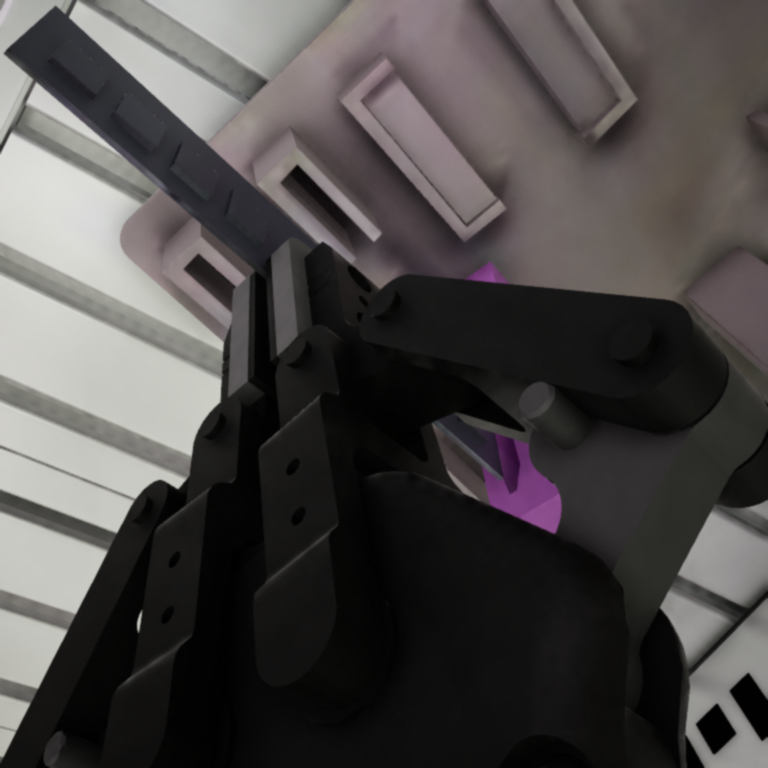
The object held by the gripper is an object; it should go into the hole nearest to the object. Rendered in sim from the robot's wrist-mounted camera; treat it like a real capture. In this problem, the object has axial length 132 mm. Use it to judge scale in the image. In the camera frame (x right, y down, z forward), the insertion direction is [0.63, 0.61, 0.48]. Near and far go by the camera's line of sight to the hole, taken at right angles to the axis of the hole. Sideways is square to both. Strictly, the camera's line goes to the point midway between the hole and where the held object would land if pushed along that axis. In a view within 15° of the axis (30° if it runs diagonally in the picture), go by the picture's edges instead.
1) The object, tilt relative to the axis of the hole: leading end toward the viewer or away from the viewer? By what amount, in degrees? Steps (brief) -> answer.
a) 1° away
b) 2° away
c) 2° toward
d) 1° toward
If it were straight, the object would be seen about 54° from end-on
It's seen about 56° from end-on
Its tail end leans 56 - 54 = 2° away from the viewer, so its leading end points toward the viewer
Answer: c

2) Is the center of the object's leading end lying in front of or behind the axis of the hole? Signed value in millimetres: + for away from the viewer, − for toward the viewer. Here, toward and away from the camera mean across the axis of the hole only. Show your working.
Leading end at (493, 439), hole at (504, 447)
Gap along the axis ≈ 2.8 mm
Pushed straight in, it lands at (500, 446)
Its miss has a component of 3.8 px away from the viewer
Scale that way ≈ 2.48 px/mm
Offset = 3.8 / 2.48 = 1.5 mm
Answer: 1.5

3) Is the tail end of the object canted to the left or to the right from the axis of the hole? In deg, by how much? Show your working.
Leading end at (493, 439)
50 mm back along its center line: (351, 312)
If it were straight, that would be at (362, 306)
The difference has a component of 11.9 px to the left
At about 4.58 px/mm, that's 11.9 / 4.58 = 2.6 mm
Its tail end leans asin(2.6 / 50) = 3° that way, so its leading end points to the right
Answer: left, 3°

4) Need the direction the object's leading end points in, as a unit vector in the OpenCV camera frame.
[0.68, 0.59, 0.44]

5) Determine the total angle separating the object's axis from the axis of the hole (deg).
4°
